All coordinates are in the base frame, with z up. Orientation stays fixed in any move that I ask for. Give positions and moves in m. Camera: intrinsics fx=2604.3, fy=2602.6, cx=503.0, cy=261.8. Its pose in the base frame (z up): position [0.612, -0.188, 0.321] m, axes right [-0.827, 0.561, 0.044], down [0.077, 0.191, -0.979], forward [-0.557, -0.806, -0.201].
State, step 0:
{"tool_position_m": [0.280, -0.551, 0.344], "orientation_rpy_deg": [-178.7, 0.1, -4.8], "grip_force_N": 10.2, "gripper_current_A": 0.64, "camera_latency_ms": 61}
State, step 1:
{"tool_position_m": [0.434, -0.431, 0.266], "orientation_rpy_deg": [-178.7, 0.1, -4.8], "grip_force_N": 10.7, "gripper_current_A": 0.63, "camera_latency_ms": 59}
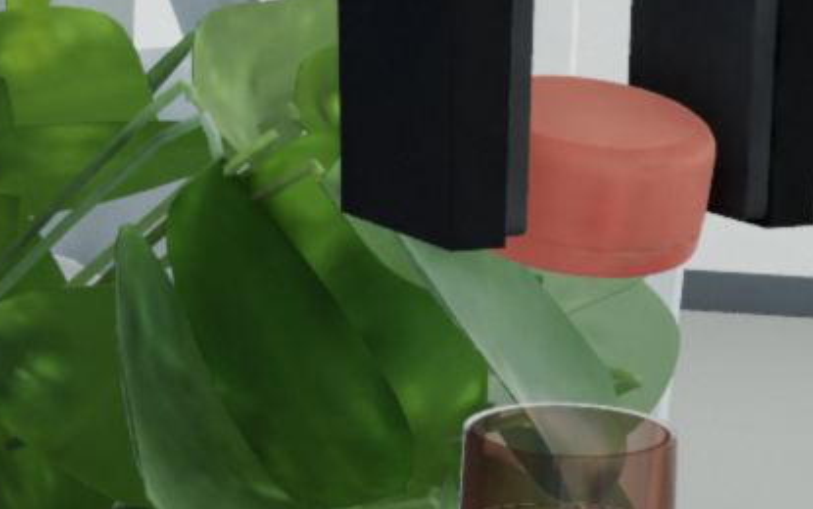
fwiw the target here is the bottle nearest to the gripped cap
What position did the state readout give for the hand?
[0.434, -0.431, 0.266]

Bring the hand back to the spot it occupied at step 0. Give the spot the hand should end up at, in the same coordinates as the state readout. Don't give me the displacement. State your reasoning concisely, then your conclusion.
Now at [0.434, -0.431, 0.266]
Move by [-0.154, -0.120, 0.078]
x: 0.434 - 0.154 = 0.280
y: -0.431 - 0.120 = -0.551
z: 0.266 + 0.078 = 0.344
Answer: [0.280, -0.551, 0.344]
